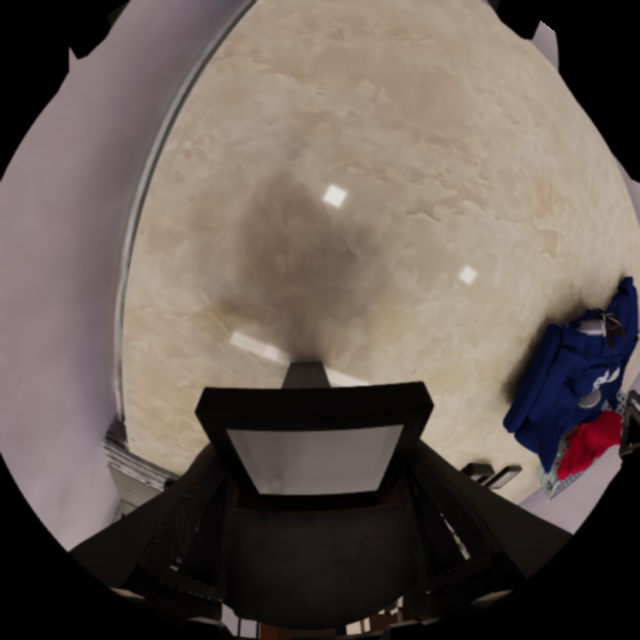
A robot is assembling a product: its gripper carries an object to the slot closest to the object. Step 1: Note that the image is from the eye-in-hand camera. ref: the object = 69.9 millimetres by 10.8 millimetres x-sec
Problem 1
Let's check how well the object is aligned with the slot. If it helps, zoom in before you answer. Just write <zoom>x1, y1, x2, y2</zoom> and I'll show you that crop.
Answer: <zoom>150, 280, 440, 570</zoom>
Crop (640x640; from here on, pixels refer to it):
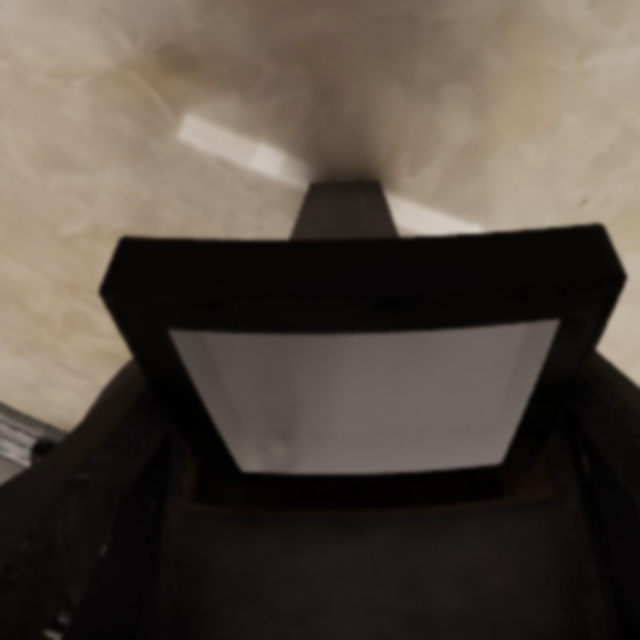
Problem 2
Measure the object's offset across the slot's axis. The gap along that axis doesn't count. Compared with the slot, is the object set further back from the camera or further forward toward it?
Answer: Further back
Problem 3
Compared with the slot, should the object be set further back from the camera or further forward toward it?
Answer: Further forward
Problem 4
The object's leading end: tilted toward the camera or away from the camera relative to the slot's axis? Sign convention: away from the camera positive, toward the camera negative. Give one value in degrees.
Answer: 5
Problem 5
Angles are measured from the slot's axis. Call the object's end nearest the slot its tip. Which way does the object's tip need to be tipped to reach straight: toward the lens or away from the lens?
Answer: Toward the lens, by 5°.
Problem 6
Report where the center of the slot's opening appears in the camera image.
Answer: [342, 478]
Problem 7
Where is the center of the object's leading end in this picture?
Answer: [371, 465]
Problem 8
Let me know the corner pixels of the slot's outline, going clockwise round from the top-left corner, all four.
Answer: [185, 443], [503, 437], [515, 496], [174, 500]
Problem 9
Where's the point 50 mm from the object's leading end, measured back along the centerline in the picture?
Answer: [365, 349]
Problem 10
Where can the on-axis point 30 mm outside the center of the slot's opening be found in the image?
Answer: [332, 413]
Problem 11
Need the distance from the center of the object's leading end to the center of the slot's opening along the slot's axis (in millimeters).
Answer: 3 mm
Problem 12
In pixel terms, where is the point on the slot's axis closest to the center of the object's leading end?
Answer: [341, 473]
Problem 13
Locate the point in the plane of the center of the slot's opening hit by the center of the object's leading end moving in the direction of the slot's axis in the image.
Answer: [371, 471]
